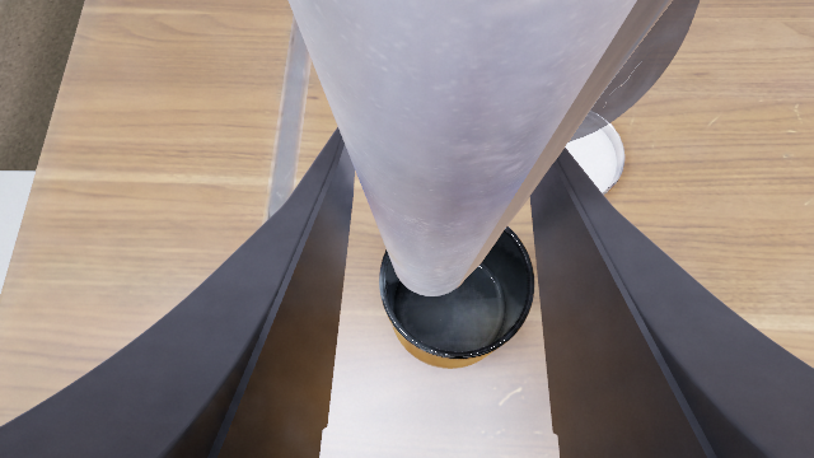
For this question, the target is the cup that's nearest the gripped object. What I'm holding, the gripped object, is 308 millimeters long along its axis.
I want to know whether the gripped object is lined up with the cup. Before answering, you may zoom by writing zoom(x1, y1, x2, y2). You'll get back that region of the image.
zoom(280, 30, 650, 400)
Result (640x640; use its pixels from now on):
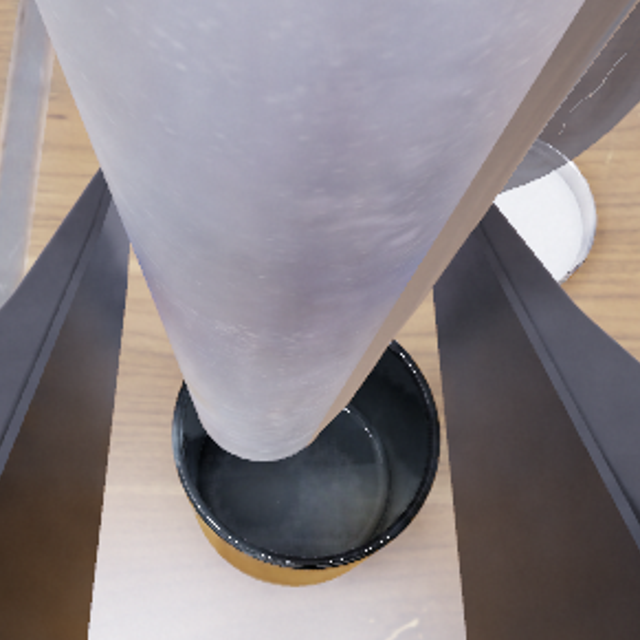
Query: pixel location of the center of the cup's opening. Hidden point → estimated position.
(305, 430)
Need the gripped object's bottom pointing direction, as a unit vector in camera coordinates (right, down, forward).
[0.03, 0.21, 0.98]
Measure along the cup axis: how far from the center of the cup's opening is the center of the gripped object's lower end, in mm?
Can't tell exactly when looking along the axis: roughly 0 to 24 mm. A look from the side would settle it.
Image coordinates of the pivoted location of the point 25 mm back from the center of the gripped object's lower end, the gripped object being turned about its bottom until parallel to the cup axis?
(264, 371)
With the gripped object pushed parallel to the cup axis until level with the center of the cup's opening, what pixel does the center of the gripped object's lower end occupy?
(262, 399)
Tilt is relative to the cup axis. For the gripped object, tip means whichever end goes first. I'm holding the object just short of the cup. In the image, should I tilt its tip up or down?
Down
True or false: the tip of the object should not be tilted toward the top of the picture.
True
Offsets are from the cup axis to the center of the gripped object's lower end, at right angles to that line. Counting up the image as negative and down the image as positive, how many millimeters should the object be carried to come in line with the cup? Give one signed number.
+10.8 mm
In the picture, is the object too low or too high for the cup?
It's too high in the picture.
